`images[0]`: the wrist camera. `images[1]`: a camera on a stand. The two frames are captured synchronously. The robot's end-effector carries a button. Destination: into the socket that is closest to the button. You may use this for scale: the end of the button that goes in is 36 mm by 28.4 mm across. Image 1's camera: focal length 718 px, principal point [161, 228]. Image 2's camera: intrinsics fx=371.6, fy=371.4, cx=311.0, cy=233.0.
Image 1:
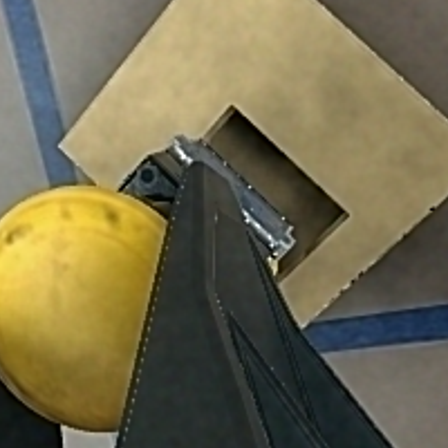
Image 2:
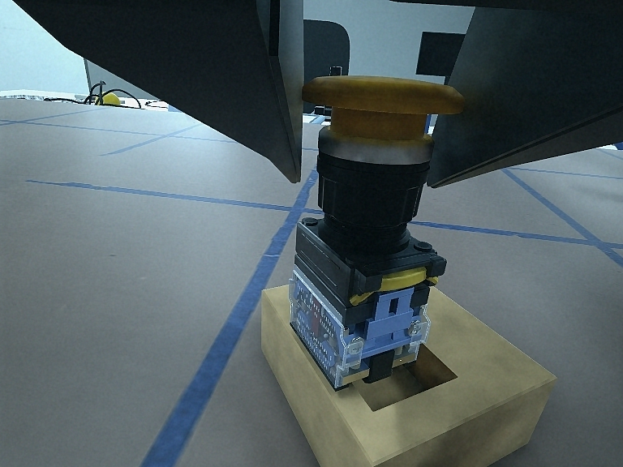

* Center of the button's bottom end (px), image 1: [208, 221]
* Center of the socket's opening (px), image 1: [246, 205]
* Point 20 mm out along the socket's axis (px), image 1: [229, 221]
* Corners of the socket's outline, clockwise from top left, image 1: [231, 103], [350, 215], [260, 301], [150, 195]
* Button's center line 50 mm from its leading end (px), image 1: [141, 271]
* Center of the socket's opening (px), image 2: [378, 349]
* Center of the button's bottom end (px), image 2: [349, 343]
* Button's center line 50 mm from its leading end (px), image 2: [368, 195]
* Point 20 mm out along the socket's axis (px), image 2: [387, 298]
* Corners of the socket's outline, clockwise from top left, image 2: [309, 324], [382, 305], [458, 377], [372, 412]
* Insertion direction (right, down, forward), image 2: [-0.06, 0.91, 0.42]
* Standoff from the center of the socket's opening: 0.0023 m
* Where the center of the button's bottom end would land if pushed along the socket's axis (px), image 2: [348, 348]
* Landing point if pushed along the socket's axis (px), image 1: [210, 220]

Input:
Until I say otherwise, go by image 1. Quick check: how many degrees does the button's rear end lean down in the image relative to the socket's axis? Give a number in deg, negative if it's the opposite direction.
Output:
-1

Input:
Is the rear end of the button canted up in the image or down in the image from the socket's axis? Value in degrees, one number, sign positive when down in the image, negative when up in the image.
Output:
-1

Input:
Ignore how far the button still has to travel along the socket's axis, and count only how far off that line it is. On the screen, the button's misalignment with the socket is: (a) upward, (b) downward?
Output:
(b) downward

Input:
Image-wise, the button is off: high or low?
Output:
Low

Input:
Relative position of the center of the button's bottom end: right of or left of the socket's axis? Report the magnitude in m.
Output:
Left, 0.0090 m

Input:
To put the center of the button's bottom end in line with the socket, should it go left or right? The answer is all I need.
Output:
Right

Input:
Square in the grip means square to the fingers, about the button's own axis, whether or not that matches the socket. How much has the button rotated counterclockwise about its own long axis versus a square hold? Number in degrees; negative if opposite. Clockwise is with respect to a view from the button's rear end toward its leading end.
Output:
25

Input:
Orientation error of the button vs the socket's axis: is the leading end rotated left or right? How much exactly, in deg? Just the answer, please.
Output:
0 degrees
